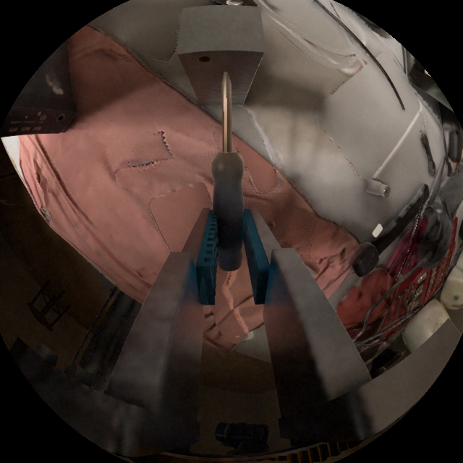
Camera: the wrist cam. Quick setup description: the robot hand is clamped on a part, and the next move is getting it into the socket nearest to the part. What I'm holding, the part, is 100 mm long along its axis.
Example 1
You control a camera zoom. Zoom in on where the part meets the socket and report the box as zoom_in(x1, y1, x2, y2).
zoom_in(170, 30, 270, 130)
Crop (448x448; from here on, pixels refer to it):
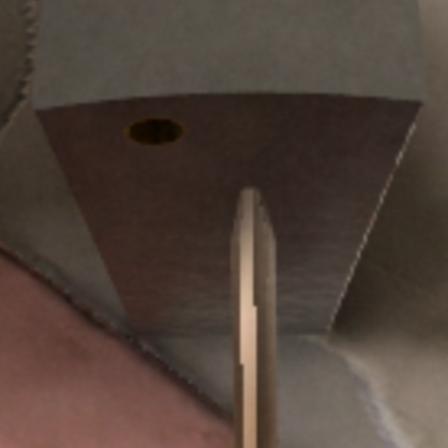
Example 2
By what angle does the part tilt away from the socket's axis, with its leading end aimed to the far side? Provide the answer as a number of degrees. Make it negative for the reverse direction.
-9
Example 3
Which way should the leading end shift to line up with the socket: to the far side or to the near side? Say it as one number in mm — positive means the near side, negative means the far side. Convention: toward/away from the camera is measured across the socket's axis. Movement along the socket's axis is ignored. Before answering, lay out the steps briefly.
Leading end at (251, 187), socket at (155, 132)
Gap along the axis ≈ 2.2 mm
Pushed straight in, it lands at (251, 168)
Its miss has a component of 39.2 px to the far side
Scale that way ≈ 5.19 px/mm
Offset = 39.2 / 5.19 = 7.6 mm
=> 7.6
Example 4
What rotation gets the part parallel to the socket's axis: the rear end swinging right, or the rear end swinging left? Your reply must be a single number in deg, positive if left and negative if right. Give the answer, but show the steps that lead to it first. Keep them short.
Leading end at (251, 187)
20 mm back along its center line: (255, 380)
If it were straight, that would be at (254, 374)
The difference has a component of 2.9 px right
At about 11.27 px/mm, that's 2.9 / 11.27 = 0.3 mm
Its rear end leans asin(0.3 / 20) = 1° that way, so its leading end points left
=> 1
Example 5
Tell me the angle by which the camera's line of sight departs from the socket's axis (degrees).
57°
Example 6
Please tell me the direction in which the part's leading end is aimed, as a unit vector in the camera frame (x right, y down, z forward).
[-0.02, -0.84, -0.54]
